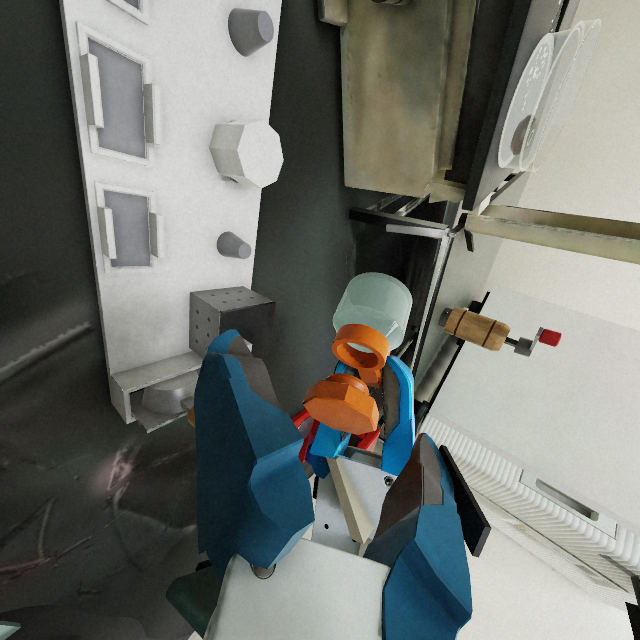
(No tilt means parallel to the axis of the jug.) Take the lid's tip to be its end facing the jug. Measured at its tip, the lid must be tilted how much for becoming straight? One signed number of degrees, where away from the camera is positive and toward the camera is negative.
-5°
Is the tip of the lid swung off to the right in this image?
No.
